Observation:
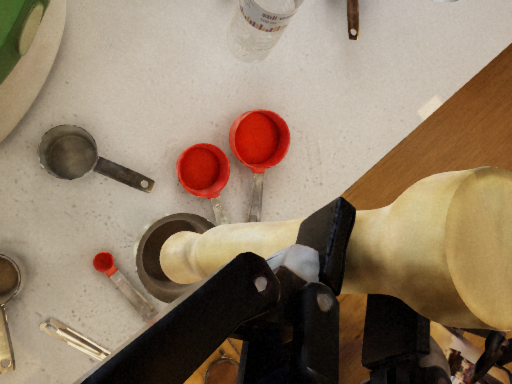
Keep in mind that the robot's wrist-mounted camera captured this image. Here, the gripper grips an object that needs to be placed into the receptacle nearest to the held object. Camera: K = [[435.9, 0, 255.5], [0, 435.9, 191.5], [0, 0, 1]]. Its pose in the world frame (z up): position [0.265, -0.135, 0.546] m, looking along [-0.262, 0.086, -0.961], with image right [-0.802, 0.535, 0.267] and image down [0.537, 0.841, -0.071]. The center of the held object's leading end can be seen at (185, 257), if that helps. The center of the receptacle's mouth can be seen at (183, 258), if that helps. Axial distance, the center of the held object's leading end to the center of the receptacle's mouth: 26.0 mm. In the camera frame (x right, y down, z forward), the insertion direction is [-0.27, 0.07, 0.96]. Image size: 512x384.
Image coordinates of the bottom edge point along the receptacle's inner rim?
(182, 304)

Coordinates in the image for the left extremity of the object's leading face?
(159, 257)

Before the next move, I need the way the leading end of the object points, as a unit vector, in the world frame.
[0.17, -0.02, -0.99]

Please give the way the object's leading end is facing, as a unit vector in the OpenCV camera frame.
[-0.41, 0.14, 0.90]

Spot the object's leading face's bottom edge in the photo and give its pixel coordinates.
(185, 283)

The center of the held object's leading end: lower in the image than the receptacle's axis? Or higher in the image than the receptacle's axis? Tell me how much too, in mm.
Higher, 3 mm

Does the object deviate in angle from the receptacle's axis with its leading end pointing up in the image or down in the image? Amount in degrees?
Down, 4.5 degrees

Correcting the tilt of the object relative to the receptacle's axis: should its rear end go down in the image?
Yes

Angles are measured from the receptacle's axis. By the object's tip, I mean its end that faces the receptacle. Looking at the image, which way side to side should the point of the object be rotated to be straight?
Right

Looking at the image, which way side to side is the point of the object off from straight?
Left

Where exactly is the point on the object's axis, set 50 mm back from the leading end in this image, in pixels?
(203, 256)

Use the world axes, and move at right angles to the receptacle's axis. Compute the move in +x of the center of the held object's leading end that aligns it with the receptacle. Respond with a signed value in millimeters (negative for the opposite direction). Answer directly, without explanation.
1

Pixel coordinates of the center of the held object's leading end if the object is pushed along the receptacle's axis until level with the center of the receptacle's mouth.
(182, 255)

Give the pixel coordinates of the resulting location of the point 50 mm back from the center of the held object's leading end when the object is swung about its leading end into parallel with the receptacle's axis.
(193, 262)

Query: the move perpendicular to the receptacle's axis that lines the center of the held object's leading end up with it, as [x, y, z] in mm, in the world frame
[0.8, 3.2, 0.0]
